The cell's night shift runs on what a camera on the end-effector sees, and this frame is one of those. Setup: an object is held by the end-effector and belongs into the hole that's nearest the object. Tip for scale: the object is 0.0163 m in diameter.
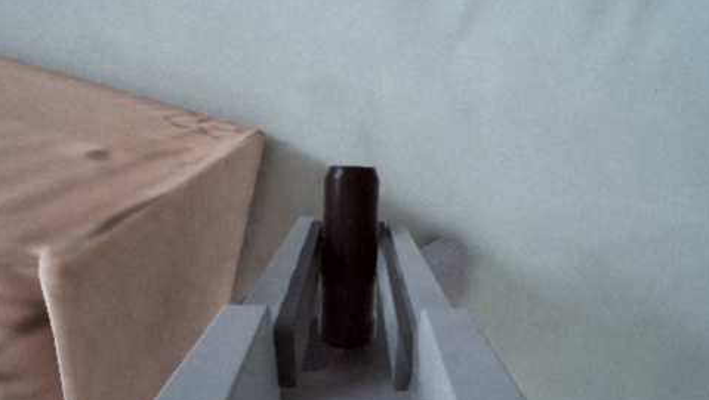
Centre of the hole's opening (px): [312, 341]
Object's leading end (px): [347, 331]
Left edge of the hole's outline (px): [277, 343]
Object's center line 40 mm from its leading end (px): [351, 192]
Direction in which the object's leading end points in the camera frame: [-0.03, 0.98, 0.18]
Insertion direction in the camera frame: [-0.01, 0.92, 0.38]
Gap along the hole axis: 3.9 mm
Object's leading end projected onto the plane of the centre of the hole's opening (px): [347, 341]
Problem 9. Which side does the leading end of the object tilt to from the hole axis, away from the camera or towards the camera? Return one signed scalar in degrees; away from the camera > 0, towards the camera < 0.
-12.2
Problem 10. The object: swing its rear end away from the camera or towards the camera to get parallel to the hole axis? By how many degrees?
Towards, 12.2°
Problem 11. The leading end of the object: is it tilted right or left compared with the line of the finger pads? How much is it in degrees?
Left, 1.2°
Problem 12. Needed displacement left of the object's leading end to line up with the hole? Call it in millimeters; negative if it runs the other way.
10.2
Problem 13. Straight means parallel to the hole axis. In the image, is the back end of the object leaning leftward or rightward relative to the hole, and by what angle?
Rightward, 2.3°
